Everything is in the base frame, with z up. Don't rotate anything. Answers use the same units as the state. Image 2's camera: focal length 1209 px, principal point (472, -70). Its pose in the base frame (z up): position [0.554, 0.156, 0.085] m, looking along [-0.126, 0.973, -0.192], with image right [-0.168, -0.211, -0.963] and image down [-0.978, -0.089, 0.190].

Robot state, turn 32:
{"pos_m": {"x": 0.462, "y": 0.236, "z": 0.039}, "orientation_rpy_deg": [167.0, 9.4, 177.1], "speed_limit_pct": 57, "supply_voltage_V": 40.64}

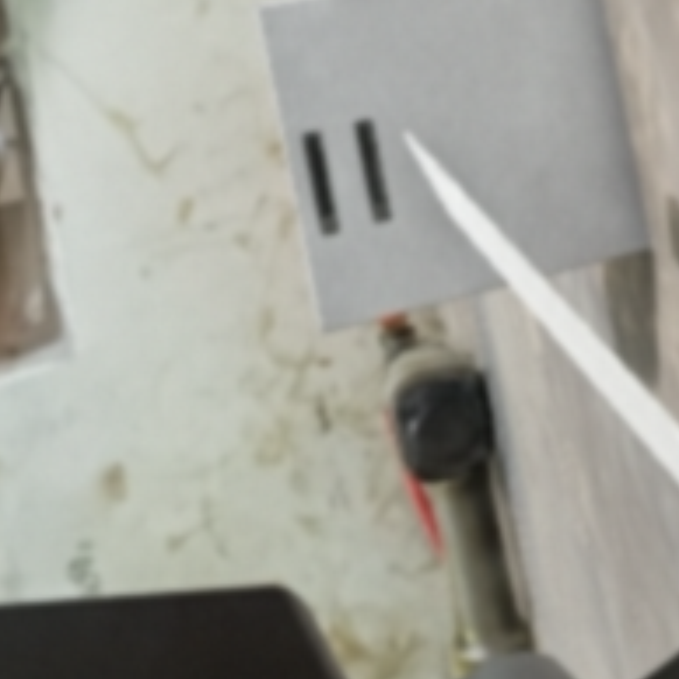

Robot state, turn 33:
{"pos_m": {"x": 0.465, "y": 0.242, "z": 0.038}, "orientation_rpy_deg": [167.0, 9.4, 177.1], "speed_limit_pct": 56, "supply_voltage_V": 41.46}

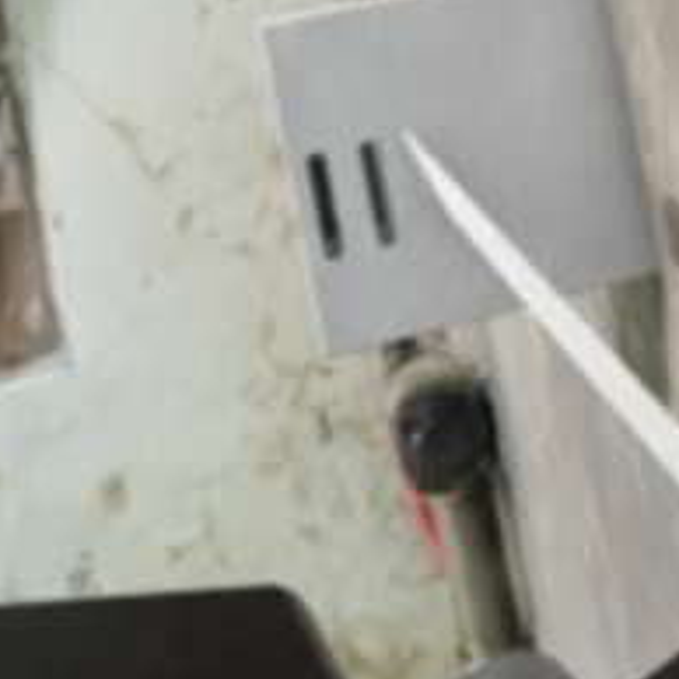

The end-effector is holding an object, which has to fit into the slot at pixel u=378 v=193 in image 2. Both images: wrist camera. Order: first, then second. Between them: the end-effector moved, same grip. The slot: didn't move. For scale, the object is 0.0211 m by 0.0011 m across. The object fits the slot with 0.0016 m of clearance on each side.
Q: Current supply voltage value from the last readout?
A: 41.46 V
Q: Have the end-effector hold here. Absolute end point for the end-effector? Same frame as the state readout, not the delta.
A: {"x": 0.465, "y": 0.242, "z": 0.038}
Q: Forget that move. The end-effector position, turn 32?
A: {"x": 0.462, "y": 0.236, "z": 0.039}
